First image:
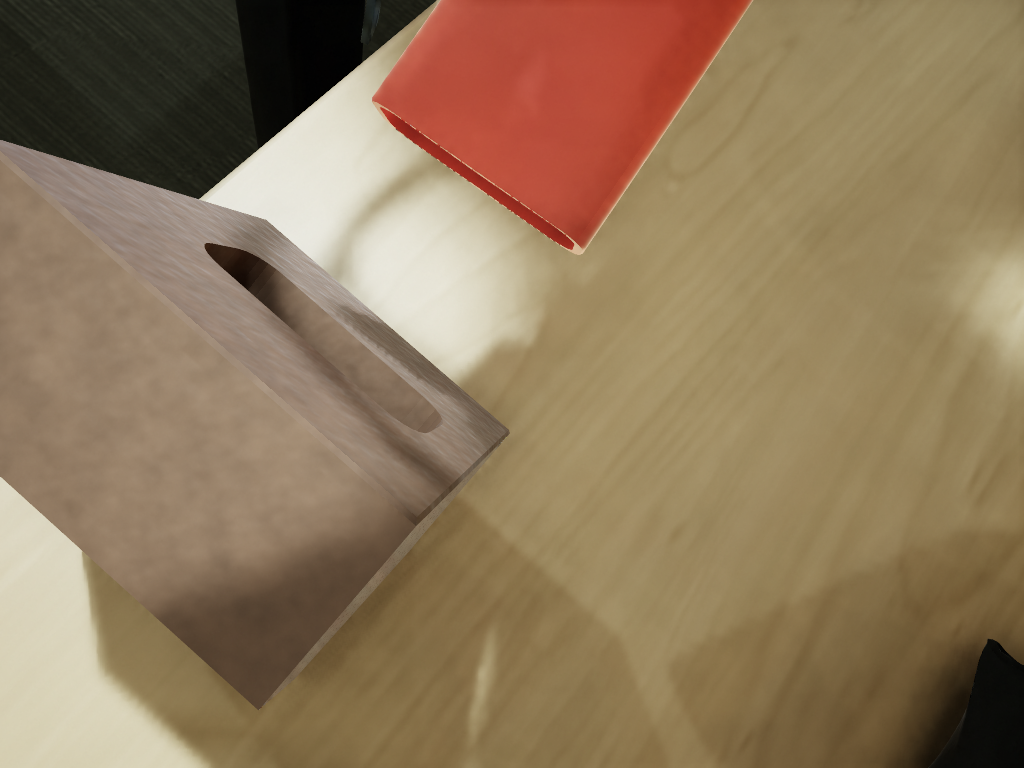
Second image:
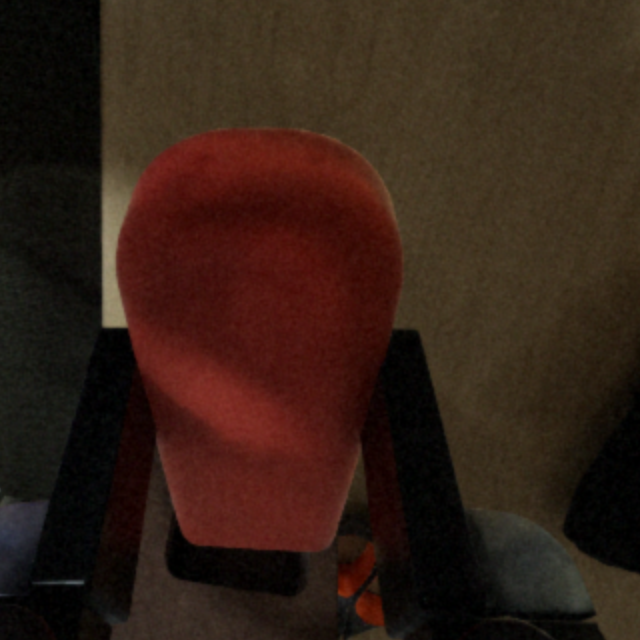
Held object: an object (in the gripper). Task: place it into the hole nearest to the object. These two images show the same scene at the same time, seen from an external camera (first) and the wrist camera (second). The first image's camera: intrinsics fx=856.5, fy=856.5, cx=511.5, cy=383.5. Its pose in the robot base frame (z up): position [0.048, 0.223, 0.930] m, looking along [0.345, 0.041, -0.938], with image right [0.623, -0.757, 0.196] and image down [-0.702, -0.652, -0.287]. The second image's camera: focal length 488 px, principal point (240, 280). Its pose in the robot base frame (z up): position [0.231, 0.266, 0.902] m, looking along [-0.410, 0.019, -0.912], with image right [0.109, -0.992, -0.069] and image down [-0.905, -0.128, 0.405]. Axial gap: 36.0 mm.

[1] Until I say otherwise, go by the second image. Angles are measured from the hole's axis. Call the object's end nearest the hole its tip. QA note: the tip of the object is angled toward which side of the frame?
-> Right
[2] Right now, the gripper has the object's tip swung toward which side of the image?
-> Right
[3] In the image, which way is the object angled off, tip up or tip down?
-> Tip down
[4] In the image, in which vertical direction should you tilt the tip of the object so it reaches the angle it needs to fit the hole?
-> Up
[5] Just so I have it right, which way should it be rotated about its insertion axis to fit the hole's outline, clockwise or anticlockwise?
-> Clockwise
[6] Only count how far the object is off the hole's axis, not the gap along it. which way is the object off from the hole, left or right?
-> right
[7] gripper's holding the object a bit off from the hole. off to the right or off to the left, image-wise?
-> to the right
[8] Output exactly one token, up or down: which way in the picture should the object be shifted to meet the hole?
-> down
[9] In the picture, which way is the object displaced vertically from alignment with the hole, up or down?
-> Up
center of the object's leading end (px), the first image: (478, 182)
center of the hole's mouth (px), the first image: (329, 336)
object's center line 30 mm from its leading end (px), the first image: (581, 33)
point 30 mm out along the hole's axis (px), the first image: (441, 198)
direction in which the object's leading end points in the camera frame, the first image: [-0.57, 0.82, 0.04]
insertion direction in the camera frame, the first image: [-0.64, 0.75, 0.13]
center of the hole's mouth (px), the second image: (239, 542)
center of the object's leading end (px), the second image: (257, 509)
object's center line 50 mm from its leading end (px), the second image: (257, 424)
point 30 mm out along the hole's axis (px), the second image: (245, 523)
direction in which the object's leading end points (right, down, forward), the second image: [0.02, 0.69, 0.72]
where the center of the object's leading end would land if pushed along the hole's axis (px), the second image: (247, 535)
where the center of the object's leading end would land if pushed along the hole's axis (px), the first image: (345, 345)
